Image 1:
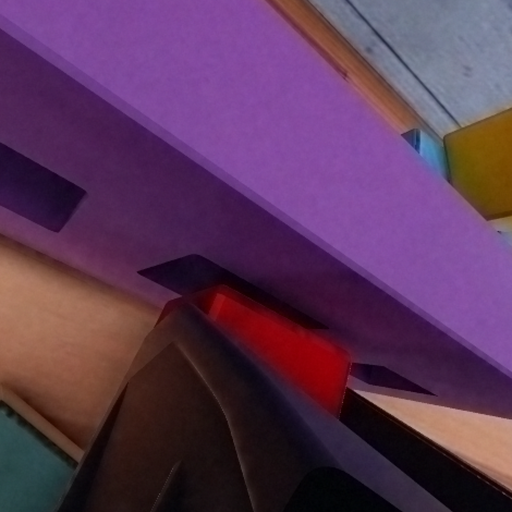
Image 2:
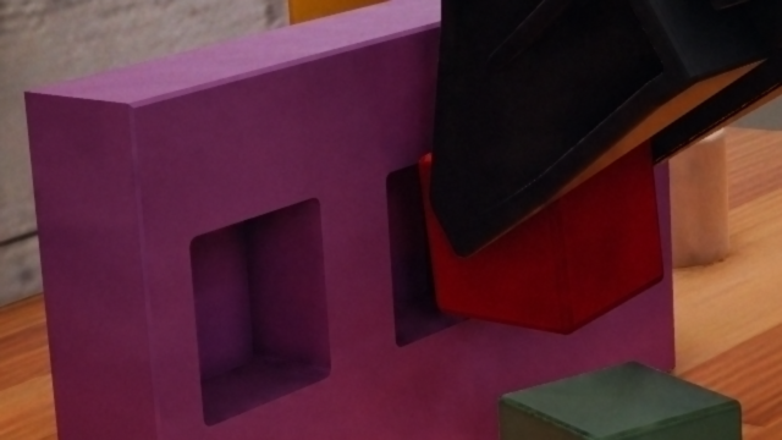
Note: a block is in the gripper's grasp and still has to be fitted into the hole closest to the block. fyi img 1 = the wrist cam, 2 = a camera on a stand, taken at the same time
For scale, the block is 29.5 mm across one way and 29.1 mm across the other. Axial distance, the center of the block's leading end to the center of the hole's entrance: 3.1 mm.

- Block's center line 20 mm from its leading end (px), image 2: [564, 222]
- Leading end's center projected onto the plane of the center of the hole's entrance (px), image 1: [258, 308]
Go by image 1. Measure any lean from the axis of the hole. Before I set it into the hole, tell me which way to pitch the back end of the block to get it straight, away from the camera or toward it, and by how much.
Away from the camera by 2°
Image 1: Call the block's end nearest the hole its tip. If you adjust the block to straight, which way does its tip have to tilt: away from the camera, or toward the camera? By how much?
Toward the camera, 2 degrees
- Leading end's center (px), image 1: [253, 323]
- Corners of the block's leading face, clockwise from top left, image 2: [413, 157], [516, 109], [535, 260], [434, 314]
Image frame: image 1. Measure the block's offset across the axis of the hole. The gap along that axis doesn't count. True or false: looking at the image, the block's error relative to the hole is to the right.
True
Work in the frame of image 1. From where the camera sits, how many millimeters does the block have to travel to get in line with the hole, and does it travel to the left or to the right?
6.8 mm, to the left
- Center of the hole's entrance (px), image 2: [446, 241]
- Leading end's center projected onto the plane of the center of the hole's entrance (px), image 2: [462, 209]
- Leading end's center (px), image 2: [476, 210]
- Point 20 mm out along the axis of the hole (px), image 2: [536, 254]
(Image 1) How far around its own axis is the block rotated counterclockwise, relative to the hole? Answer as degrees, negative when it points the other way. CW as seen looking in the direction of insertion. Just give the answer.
6
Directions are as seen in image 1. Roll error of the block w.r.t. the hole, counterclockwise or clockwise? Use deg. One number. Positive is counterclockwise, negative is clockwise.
6
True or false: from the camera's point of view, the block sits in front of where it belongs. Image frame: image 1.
True
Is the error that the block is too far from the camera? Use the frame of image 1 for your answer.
No
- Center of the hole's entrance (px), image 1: [226, 298]
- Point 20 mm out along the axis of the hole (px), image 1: [186, 401]
